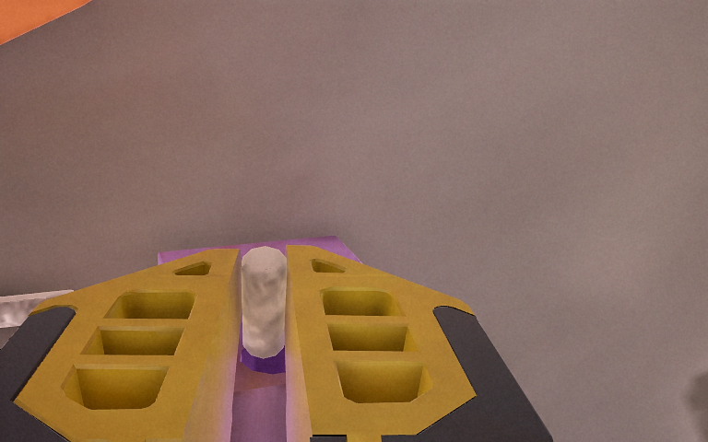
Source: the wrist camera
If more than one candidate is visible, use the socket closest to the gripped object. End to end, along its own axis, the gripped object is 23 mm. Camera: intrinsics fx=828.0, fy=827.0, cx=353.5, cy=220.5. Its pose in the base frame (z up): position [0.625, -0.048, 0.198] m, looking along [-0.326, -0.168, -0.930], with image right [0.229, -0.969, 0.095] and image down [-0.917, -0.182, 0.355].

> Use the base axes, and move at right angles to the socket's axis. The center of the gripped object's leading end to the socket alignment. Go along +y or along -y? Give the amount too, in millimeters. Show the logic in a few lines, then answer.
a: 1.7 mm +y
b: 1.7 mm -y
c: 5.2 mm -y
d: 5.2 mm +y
Move right ≈ 1.7 mm, along [0.18, -0.98, 0.01]
Move farther from the camera ≈ -0.4 mm, along [0.00, -0.01, -1.00]
y: 1.7 × -0.98 + -0.4 × -0.01 = -1.7 mm
Answer: b
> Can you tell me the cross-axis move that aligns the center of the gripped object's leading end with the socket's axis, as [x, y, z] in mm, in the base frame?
[0.3, -1.7, 0.4]
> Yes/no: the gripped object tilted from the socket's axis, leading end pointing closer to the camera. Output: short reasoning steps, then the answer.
If it were straight, the gripped object would be seen about 61° from end-on
It's seen about 38° from end-on
Its rear end leans 61 - 38 = 23° closer to the camera, so its leading end points farther from the camera
Answer: no
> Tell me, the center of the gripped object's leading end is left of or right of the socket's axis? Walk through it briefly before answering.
Leading end at x=264, y=344, socket at x=273, y=356
Gap along the axis ≈ 2.2 mm
Pushed straight in, it lands at x=263, y=355
Its miss has a component of 9.4 px left
Scale that way ≈ 5.4 px/mm
Offset = 9.4 / 5.4 = 1.7 mm
Answer: left
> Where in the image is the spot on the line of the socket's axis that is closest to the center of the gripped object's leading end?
x=273, y=345
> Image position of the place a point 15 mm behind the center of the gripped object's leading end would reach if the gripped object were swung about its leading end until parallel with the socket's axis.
x=265, y=270
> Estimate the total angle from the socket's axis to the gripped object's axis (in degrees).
23
